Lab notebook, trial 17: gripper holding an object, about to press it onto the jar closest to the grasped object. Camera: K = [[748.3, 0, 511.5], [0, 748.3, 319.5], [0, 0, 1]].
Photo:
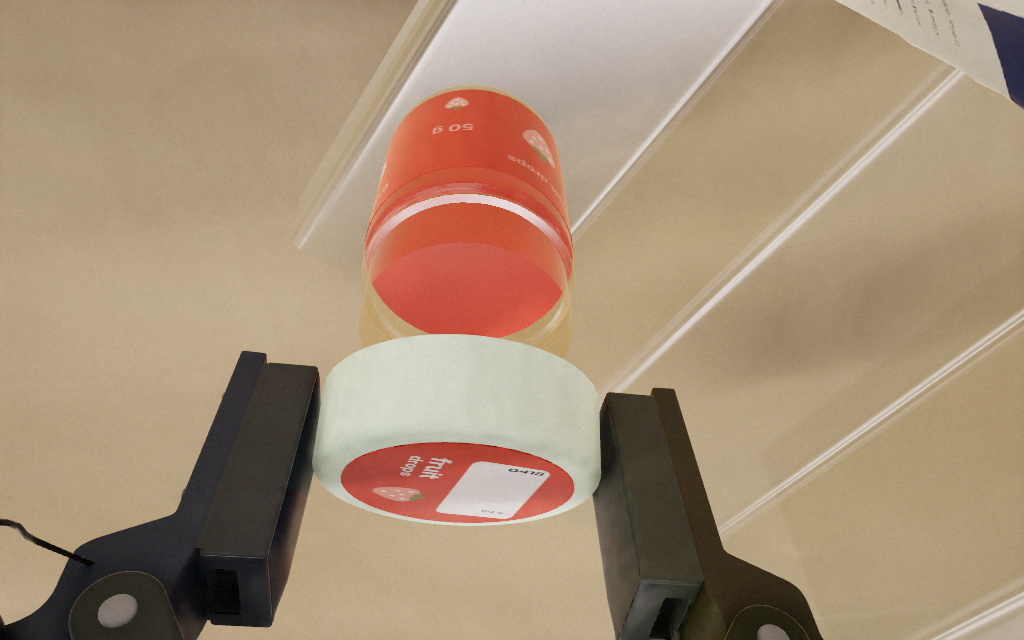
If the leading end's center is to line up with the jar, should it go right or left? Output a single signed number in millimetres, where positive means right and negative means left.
0
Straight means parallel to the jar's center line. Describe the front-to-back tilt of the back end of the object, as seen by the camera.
Leaning away from the camera
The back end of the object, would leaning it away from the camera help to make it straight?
No
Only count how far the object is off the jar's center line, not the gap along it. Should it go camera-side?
Yes.
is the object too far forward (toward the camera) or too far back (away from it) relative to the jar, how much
too far back, 2 mm
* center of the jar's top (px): (466, 333)
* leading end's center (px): (462, 402)
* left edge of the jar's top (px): (357, 326)
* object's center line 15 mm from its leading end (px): (458, 472)
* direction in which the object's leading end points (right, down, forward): [0.02, -0.85, 0.53]
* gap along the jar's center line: 19 mm
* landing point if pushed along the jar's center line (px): (466, 341)
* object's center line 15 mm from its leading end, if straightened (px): (458, 458)
